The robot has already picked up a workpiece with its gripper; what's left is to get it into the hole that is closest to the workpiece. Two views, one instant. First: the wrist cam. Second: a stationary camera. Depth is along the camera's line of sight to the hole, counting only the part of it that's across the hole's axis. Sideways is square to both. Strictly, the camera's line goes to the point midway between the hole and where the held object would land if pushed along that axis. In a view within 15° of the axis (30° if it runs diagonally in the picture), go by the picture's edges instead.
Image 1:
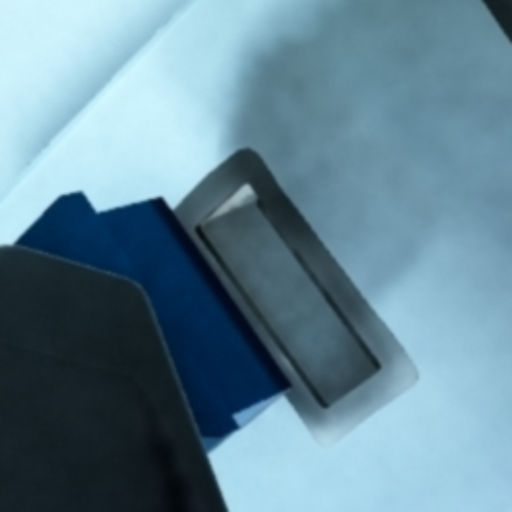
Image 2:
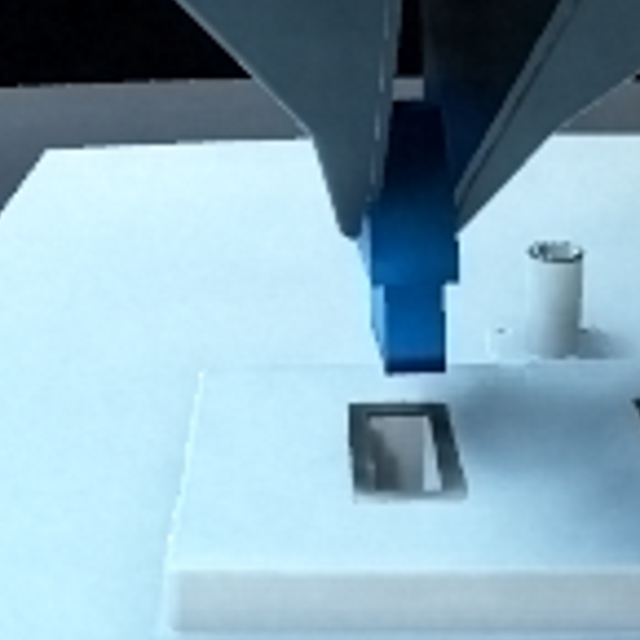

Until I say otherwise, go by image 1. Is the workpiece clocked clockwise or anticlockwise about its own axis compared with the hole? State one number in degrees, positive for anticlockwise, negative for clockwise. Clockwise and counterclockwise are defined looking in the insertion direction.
2
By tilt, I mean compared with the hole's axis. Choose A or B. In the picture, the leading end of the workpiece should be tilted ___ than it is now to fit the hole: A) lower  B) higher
B
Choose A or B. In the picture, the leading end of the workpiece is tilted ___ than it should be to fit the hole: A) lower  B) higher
A
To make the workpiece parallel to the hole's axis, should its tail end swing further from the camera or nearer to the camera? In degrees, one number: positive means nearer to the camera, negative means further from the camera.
2
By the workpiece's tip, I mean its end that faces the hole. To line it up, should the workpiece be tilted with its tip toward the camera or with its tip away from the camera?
Tilt it 2° with its tip away from the camera.
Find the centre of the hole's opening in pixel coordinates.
[285, 295]
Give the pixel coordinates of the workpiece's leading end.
[202, 311]
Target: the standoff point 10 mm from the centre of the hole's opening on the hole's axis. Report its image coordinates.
[224, 329]
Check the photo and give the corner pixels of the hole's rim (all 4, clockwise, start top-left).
[191, 227], [246, 179], [384, 368], [323, 411]
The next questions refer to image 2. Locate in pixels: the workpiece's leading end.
[406, 347]
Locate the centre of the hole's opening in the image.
[403, 447]
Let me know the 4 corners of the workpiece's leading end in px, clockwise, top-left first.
[370, 324], [423, 322], [445, 373], [386, 375]
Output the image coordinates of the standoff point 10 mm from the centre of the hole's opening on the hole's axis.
[405, 365]
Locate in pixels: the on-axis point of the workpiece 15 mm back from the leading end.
[402, 213]
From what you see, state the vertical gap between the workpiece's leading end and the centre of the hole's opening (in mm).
11.3
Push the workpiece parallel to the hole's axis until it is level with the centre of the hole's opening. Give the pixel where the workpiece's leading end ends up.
[404, 439]
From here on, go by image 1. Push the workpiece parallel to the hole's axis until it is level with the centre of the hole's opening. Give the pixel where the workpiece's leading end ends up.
[272, 274]
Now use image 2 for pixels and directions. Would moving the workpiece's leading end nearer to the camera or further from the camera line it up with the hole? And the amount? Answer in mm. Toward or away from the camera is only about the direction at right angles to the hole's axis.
2.1 mm nearer
